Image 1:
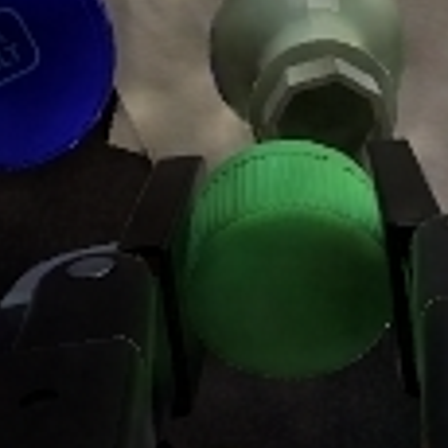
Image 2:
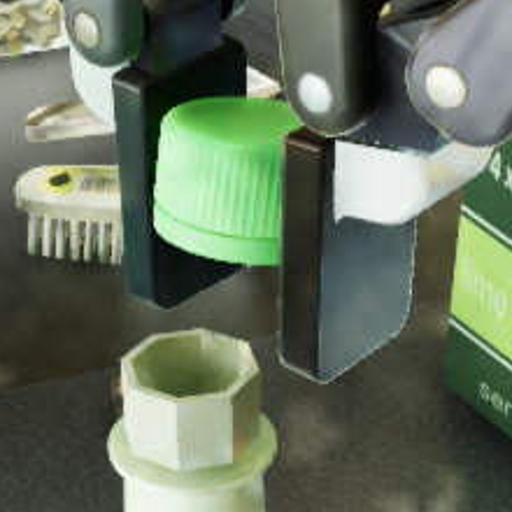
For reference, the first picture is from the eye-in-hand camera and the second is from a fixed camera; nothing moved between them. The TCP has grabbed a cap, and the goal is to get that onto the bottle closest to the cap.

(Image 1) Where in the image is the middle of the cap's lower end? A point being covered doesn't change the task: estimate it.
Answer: (287, 225)
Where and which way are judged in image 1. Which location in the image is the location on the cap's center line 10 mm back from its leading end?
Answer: (290, 270)
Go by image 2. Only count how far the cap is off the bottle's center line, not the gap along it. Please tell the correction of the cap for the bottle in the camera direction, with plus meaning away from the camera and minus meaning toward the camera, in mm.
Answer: +1.8 mm
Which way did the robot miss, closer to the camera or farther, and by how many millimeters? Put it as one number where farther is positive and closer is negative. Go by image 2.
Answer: -1.8 mm
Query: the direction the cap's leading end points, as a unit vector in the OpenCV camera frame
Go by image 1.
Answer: [-0.02, -0.38, 0.92]
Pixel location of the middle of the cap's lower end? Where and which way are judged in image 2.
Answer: (246, 229)
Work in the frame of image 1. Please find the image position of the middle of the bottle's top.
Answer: (329, 135)
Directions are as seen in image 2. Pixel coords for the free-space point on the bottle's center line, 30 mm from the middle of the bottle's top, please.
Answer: (185, 183)
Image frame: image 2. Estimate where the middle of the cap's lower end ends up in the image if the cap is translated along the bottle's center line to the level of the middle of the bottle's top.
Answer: (245, 370)
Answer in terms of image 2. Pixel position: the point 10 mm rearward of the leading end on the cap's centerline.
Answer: (253, 161)
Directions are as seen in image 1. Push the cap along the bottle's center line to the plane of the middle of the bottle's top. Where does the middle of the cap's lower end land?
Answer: (285, 165)
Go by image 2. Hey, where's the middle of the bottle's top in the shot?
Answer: (188, 364)
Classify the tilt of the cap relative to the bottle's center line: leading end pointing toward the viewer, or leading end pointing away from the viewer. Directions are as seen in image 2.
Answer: Toward
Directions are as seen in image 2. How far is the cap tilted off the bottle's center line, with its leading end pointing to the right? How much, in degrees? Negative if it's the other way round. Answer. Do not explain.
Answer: -6
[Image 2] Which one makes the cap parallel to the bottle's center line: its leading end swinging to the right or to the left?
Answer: Right
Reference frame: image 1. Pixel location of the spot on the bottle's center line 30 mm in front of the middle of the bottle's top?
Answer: (343, 208)
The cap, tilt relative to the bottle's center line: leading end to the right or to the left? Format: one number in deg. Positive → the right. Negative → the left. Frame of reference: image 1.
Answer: 0
